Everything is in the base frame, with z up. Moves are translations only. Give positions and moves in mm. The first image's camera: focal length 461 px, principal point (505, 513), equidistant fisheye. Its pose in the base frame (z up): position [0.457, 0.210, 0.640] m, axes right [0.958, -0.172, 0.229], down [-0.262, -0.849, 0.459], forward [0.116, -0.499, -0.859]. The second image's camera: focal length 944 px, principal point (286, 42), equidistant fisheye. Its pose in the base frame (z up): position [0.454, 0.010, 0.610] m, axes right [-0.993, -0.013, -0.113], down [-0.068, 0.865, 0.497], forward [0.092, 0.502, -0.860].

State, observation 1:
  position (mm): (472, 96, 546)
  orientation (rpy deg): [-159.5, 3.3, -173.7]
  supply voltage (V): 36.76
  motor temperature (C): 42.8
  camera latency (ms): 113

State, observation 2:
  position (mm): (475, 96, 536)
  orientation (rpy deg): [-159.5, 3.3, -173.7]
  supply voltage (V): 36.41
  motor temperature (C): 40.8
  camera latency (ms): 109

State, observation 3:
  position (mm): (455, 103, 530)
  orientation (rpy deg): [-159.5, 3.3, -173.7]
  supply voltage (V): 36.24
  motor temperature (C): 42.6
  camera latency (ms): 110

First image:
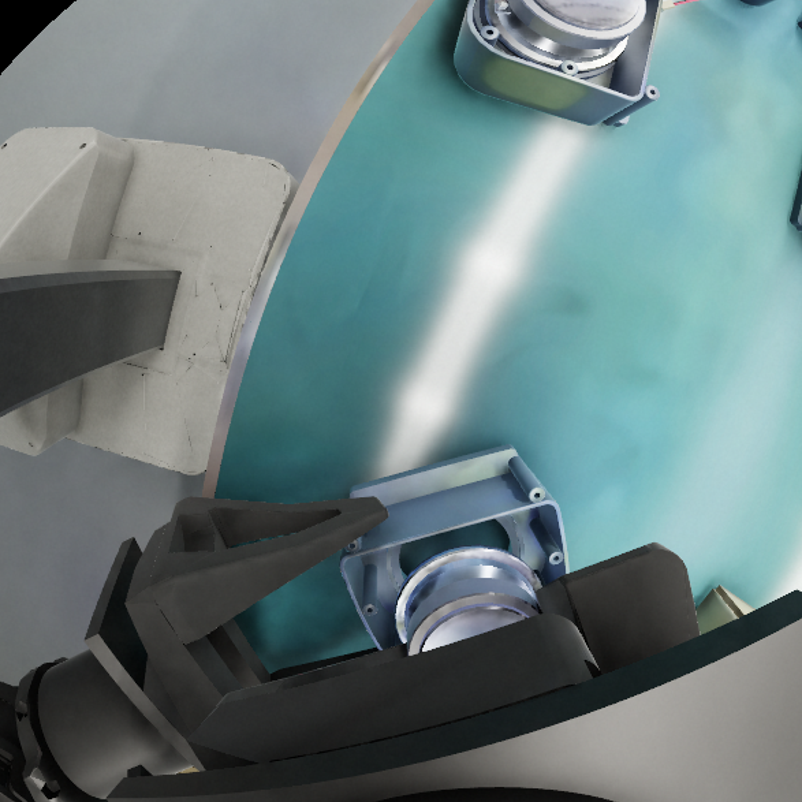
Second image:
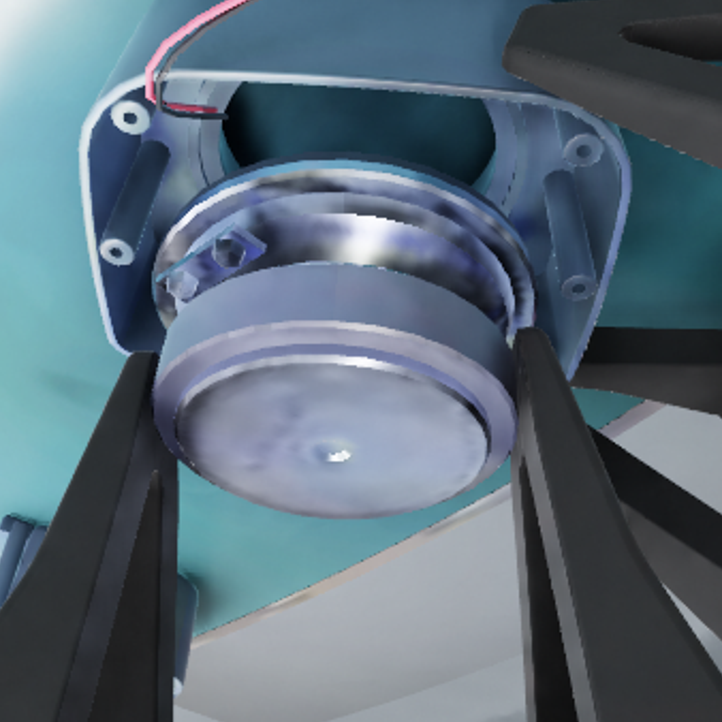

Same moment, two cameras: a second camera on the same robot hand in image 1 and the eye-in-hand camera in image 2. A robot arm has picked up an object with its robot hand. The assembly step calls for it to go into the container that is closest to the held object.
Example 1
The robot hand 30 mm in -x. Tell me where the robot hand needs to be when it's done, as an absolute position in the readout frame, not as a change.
(425, 103, 530)

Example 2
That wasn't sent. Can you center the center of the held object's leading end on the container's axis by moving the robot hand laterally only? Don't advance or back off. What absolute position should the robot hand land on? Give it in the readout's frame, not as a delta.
(455, 103, 530)
